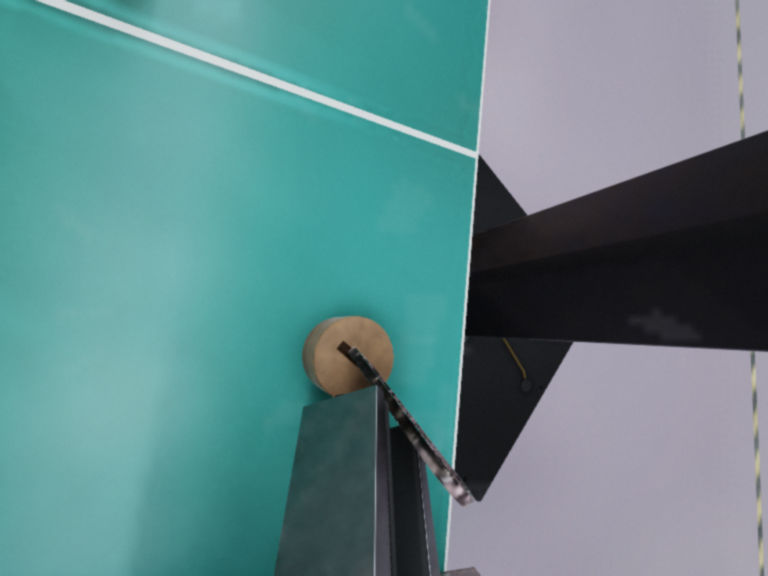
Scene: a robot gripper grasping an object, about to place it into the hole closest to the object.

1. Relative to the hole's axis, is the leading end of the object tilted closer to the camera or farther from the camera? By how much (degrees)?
closer, 18.3 deg
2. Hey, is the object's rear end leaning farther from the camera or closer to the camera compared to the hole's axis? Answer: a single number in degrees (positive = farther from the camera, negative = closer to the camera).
18.3
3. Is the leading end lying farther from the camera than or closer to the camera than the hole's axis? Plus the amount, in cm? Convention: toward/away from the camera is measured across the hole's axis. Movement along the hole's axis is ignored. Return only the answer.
closer, 0.05 cm
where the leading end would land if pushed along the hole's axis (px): [354, 358]
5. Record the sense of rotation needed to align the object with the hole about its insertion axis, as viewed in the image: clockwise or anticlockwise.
anticlockwise
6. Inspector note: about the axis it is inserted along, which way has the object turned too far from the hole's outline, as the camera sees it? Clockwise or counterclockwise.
clockwise
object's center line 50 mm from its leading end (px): [451, 481]
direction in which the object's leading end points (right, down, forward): [-0.48, -0.43, 0.77]
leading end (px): [361, 360]
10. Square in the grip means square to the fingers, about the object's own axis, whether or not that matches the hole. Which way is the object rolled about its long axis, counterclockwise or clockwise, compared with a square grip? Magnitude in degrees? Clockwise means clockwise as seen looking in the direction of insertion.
clockwise, 1.2 deg
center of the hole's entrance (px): [355, 358]
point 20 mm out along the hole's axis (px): [376, 364]
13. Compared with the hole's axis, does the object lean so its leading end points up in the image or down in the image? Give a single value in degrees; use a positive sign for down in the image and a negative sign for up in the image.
-26.2
